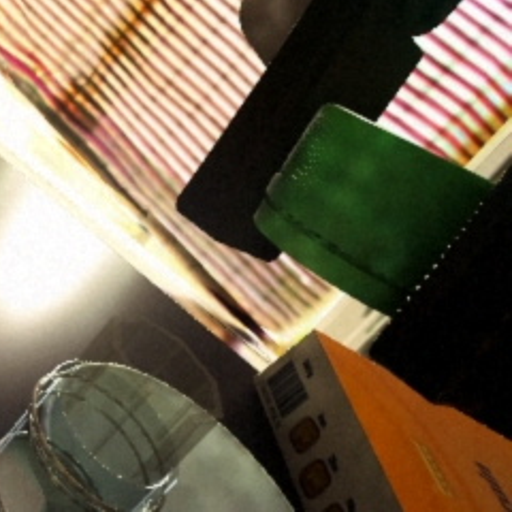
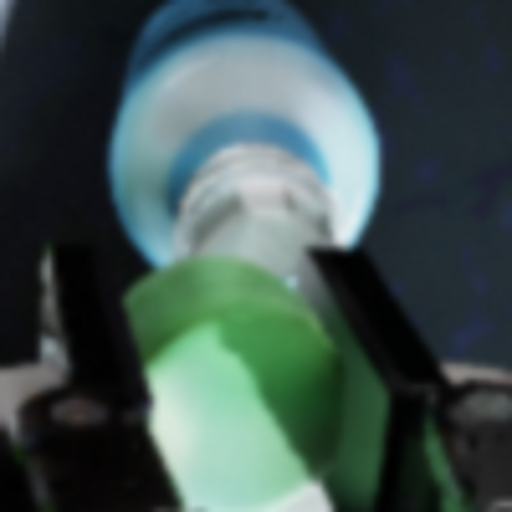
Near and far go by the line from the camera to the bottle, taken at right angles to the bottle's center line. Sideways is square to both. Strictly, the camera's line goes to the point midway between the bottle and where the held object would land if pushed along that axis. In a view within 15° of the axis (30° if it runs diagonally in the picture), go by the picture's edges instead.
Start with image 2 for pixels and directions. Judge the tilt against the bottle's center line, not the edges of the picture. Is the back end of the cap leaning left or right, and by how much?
Right, 9.1°

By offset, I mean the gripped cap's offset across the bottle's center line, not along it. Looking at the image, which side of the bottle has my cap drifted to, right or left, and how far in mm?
Left, 8.5 mm

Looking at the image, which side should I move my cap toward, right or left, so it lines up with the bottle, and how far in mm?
Right, 8.5 mm

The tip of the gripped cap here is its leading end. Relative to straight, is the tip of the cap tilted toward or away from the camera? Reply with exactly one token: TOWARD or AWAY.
TOWARD
